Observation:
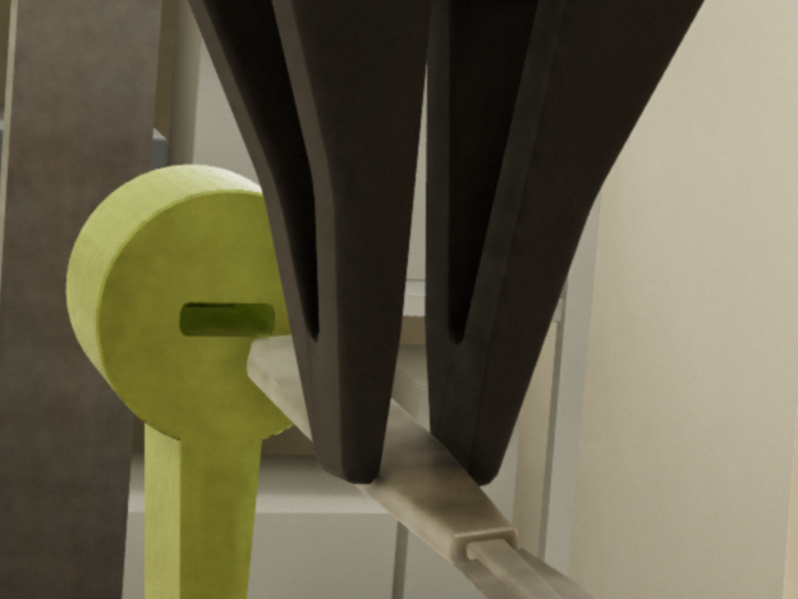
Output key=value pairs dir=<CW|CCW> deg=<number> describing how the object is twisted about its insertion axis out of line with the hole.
dir=CCW deg=7
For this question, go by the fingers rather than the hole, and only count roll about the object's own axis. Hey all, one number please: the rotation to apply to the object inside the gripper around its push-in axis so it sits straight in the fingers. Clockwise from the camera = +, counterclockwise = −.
8°
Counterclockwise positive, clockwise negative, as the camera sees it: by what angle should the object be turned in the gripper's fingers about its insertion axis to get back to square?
-8°
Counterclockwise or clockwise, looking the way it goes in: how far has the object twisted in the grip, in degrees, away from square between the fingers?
counterclockwise, 8 degrees
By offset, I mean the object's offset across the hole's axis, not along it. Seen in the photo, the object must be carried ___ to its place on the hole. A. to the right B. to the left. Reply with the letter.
B
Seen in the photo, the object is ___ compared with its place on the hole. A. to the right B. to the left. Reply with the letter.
A
